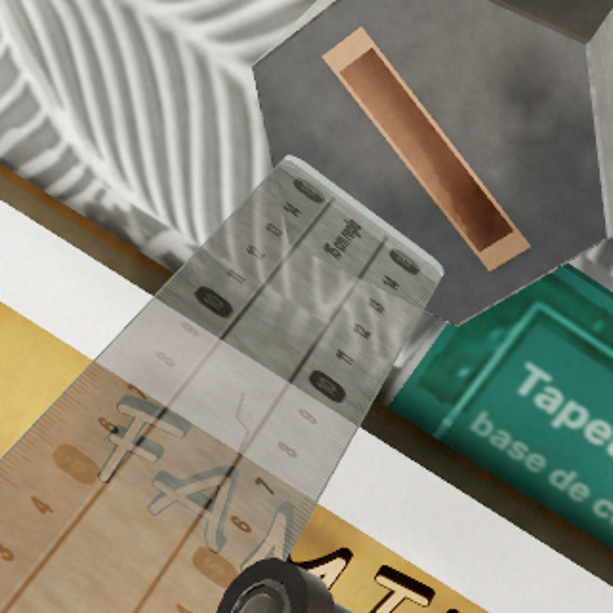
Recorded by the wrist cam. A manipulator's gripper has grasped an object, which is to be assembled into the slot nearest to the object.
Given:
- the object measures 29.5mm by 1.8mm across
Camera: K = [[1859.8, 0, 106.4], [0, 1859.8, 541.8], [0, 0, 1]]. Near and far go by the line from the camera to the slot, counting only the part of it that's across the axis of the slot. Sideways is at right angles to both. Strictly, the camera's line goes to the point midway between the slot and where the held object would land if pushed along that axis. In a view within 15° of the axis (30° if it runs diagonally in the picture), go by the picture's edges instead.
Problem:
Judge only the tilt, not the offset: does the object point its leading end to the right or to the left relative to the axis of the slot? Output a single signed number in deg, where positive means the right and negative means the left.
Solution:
-1
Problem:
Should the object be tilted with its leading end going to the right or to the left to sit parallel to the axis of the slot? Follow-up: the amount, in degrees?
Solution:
1° right
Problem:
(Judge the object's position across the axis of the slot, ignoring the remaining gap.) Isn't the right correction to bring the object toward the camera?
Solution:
Yes
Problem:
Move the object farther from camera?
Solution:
No
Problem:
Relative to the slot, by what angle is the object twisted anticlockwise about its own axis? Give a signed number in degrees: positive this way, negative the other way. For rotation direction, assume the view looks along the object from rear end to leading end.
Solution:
17
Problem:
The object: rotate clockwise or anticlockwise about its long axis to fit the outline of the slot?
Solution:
clockwise
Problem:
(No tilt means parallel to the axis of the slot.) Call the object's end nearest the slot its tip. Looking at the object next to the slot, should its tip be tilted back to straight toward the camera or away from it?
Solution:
Its tip should be tilted back toward the camera.
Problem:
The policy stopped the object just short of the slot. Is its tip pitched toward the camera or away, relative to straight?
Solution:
Its tip is pitched away from the camera.
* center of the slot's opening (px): [426, 151]
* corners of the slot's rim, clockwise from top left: [338, 72], [372, 47], [514, 231], [479, 252]
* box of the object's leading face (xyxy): [286, 152, 444, 274]
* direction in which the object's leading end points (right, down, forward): [0.32, -0.43, 0.84]
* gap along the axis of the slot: 0.47 cm
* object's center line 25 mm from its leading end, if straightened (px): [304, 292]
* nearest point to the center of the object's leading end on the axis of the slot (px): [416, 165]
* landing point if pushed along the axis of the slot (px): [375, 200]
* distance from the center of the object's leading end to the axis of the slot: 1.21 cm
